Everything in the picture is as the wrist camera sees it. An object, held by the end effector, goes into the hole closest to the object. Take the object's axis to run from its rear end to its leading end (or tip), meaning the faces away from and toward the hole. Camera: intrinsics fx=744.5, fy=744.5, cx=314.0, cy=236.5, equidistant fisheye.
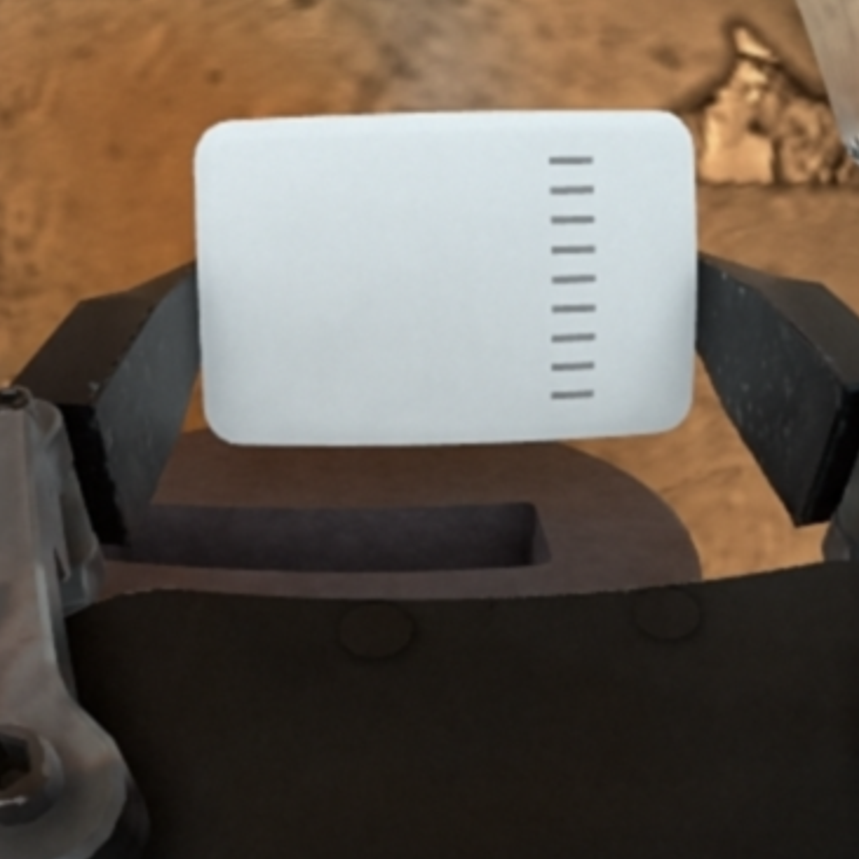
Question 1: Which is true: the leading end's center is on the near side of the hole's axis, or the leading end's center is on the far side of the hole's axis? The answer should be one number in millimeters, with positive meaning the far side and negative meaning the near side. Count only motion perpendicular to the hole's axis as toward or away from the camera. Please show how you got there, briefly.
Leading end at (449, 428), hole at (309, 537)
Gap along the axis ≈ 18.2 mm
Pushed straight in, it lands at (449, 523)
Its miss has a component of 8.8 px to the far side
Scale that way ≈ 2.66 px/mm
Offset = 8.8 / 2.66 = 3.3 mm
Answer: +3.3

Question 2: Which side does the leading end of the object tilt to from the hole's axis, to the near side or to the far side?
near side

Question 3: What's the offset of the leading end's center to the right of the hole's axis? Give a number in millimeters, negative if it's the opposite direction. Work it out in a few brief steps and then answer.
Leading end at (449, 428), hole at (309, 537)
Gap along the axis ≈ 18.2 mm
Pushed straight in, it lands at (449, 523)
Its miss has a component of 141.4 px right
Scale that way ≈ 5.71 px/mm
Offset = 141.4 / 5.71 = 24.8 mm
Answer: +24.8

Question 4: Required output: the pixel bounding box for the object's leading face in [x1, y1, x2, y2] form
[215, 403, 682, 447]

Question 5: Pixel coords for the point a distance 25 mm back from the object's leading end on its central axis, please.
(449, 282)

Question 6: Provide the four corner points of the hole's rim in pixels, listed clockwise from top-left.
(115, 501), (533, 501), (554, 564), (68, 556)

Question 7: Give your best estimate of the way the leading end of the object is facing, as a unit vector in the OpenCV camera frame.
[0.03, 1.00, 0.03]

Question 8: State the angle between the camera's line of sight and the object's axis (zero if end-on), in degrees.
73

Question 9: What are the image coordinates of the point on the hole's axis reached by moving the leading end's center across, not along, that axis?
(302, 442)
